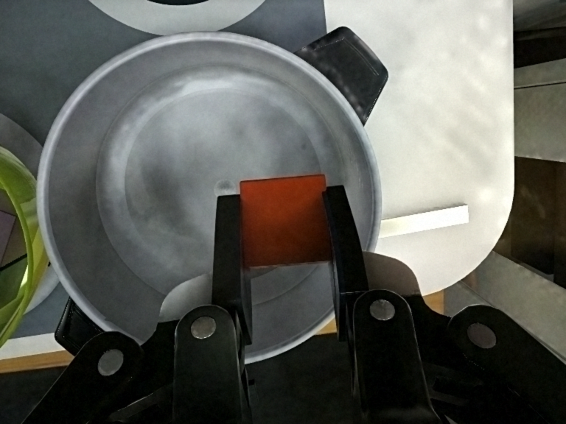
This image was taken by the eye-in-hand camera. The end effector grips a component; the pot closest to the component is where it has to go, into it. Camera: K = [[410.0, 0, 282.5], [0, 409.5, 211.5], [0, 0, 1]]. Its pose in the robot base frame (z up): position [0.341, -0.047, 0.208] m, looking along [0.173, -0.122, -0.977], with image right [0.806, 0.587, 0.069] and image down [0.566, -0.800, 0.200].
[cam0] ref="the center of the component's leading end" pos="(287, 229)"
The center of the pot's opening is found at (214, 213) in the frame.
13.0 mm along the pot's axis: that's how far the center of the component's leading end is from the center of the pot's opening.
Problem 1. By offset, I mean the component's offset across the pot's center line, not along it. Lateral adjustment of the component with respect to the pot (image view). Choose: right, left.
Left
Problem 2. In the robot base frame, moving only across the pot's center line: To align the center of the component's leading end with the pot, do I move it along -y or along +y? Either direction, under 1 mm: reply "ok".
-y
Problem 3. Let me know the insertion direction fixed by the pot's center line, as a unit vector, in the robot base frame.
[0.00, 0.00, -1.00]
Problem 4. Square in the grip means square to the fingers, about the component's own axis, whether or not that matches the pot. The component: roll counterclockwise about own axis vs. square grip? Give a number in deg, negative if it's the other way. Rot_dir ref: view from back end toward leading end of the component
-1
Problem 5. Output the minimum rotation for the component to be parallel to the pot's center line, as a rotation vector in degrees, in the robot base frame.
[13, 17, 0]
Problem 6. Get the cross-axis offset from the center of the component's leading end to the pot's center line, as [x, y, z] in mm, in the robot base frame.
[-22.7, -12.5, 0.0]
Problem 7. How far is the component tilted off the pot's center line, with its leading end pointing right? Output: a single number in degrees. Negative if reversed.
6
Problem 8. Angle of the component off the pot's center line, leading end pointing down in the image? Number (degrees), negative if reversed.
20
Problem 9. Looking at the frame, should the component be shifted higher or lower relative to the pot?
Higher
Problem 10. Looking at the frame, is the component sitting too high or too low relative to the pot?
Too low
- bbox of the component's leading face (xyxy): [249, 191, 327, 268]
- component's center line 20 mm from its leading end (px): (285, 221)
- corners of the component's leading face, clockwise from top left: (249, 196), (320, 191), (327, 263), (254, 268)
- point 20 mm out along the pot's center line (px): (208, 226)
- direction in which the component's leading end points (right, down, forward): [0.04, 0.15, 0.99]
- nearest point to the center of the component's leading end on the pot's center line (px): (210, 221)
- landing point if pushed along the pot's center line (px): (284, 220)
